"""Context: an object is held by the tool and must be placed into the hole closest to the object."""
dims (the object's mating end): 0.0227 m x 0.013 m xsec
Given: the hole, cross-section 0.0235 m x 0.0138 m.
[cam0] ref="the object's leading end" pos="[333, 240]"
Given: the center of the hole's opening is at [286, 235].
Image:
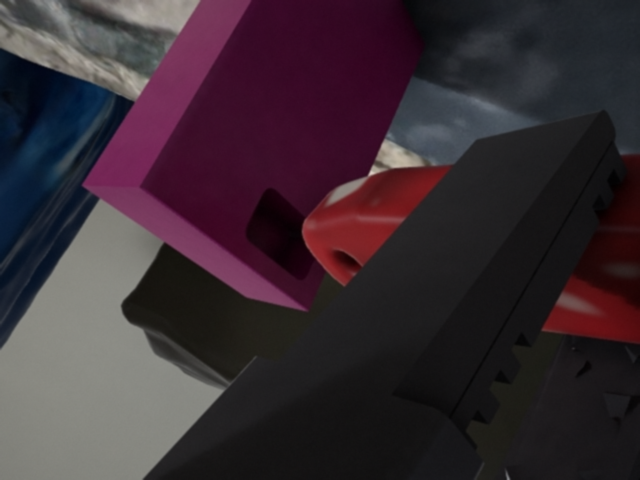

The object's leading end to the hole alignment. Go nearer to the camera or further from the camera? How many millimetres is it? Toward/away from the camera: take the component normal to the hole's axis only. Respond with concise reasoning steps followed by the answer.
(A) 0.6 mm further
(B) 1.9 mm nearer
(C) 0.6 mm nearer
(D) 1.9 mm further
Leading end at [333, 240], hole at [286, 235]
Gap along the axis ≈ 16.2 mm
Pushed straight in, it lands at [280, 235]
Its miss has a component of 5.7 px nearer to the camera
Scale that way ≈ 3.07 px/mm
Offset = 5.7 / 3.07 = 1.9 mm
=> D
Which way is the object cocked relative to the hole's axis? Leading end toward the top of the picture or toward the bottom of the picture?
Down
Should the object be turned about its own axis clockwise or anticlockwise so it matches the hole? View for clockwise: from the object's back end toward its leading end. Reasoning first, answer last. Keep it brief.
Across its leading end, its midline runs from [315, 261] to [351, 220]
Matched to the hole, that would run from [320, 266] to [346, 216]
So it's rolled about 14° clockwise
=> Anticlockwise
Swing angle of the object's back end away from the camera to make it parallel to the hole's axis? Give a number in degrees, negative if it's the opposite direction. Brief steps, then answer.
If it were straight, the object would be seen about 50° from end-on
It's seen about 33° from end-on
Its back end leans 50 - 33 = 17° nearer to the camera, so its leading end points further from the camera
=> 17
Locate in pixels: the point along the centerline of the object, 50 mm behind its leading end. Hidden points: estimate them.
[536, 248]
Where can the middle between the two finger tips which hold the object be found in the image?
[594, 243]
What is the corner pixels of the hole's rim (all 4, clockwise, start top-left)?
[268, 182], [325, 236], [303, 284], [241, 235]
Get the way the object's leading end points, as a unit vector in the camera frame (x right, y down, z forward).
[-0.53, -0.02, 0.85]
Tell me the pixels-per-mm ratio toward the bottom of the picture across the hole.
4.3
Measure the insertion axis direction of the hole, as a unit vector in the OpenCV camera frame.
[-0.74, -0.08, 0.67]
